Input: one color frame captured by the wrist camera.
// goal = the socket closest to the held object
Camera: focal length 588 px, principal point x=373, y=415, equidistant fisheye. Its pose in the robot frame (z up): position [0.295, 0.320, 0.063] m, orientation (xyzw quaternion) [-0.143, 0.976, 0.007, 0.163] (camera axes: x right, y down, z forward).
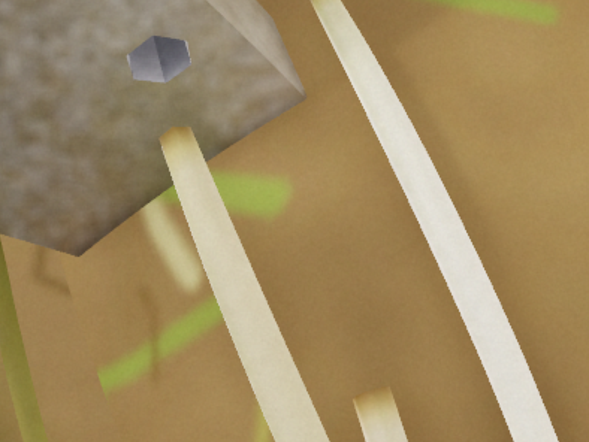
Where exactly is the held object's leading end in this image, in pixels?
x=175, y=137
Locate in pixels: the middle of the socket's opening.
x=159, y=60
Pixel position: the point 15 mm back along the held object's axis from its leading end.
x=220, y=242
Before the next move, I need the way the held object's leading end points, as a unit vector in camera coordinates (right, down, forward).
[-0.44, -0.89, 0.11]
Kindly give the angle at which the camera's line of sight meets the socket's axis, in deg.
41.9°
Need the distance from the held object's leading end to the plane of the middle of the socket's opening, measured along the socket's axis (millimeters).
11 mm
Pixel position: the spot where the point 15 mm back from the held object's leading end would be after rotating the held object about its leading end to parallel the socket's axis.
x=205, y=246
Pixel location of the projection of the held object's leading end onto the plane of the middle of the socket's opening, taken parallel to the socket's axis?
x=159, y=72
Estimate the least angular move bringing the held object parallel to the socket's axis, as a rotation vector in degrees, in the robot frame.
[3, 2, -5]
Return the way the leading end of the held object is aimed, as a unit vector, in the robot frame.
[0.68, -0.73, 0.06]
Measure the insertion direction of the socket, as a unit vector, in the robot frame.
[0.62, -0.78, 0.00]
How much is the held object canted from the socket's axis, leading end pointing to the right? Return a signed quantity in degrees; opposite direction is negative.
-5.8
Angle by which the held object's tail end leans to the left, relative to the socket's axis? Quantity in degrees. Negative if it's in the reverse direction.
-5.8
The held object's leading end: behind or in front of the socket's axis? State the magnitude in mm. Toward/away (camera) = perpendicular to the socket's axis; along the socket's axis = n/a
Behind, 2 mm
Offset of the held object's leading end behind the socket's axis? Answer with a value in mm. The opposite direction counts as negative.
2
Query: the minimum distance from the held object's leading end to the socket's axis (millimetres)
2 mm
